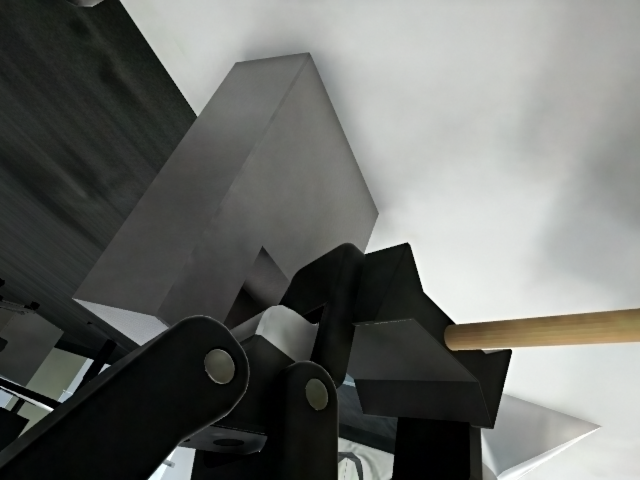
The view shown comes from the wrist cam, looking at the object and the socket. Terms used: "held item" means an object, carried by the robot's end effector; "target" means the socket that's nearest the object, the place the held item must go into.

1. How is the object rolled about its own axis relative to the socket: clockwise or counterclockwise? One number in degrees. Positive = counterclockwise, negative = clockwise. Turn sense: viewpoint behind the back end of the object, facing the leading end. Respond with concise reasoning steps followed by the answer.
Across its leading end, its midline runs from [314, 377] to [343, 316]
Matched to the socket, that would run from [317, 378] to [341, 314]
So it's rolled about 6° clockwise
Answer: -6
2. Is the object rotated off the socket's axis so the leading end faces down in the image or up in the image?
down
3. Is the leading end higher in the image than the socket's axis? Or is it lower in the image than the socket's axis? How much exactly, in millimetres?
lower, 2.6 mm
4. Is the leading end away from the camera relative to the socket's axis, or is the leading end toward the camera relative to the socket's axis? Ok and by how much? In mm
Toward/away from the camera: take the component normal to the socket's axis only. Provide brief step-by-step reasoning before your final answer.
Leading end at [329, 345], socket at [280, 326]
Gap along the axis ≈ 14.3 mm
Pushed straight in, it lands at [288, 337]
Its miss has a component of 10.3 px away from the camera
Scale that way ≈ 1.78 px/mm
Offset = 10.3 / 1.78 = 5.8 mm
Answer: away, 5.8 mm
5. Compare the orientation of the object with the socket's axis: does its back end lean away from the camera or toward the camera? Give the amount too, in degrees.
toward, 26°
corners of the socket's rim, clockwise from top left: [262, 245], [323, 325], [295, 395], [221, 328]
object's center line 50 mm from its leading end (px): [476, 335]
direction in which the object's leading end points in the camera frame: [-0.60, 0.21, 0.77]
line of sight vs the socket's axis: 57°
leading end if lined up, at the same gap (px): [322, 334]
